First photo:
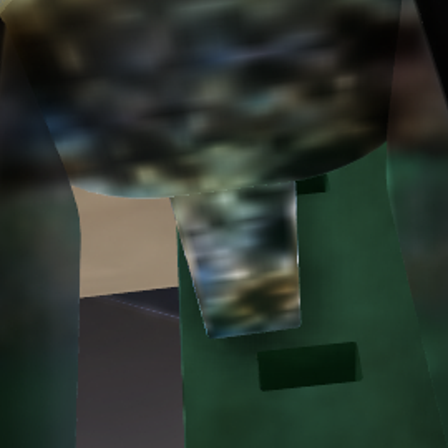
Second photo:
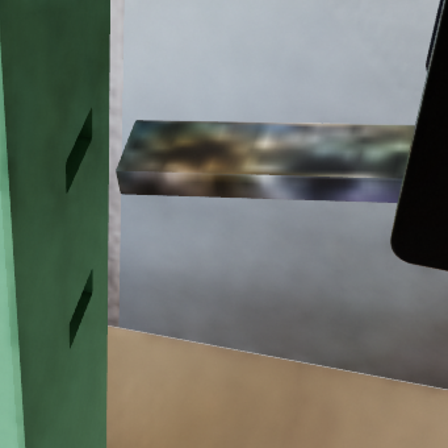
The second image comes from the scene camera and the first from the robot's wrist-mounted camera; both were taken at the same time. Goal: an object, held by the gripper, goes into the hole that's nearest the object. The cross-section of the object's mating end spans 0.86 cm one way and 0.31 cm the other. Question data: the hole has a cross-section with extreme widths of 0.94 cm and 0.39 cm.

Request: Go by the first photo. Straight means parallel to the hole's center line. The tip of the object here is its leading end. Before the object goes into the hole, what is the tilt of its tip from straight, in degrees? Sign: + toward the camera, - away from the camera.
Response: -11°
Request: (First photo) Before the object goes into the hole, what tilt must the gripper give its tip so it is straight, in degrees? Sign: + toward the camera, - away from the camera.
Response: +11°
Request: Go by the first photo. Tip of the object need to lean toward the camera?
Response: Yes
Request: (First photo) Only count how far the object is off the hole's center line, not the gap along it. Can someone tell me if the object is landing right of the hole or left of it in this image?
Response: It's landing left of it.
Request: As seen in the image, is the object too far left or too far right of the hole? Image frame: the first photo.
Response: Too far left
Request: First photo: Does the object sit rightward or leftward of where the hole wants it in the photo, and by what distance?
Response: Leftward, 4.7 mm
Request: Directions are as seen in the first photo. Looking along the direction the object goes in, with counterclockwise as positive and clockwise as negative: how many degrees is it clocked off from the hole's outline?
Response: 2°
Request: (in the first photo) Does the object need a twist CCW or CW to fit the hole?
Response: It needs a 2° twist CW.
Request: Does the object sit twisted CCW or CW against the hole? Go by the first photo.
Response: It sits twisted 2° CCW.
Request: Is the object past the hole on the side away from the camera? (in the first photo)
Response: Yes
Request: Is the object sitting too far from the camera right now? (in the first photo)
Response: Yes
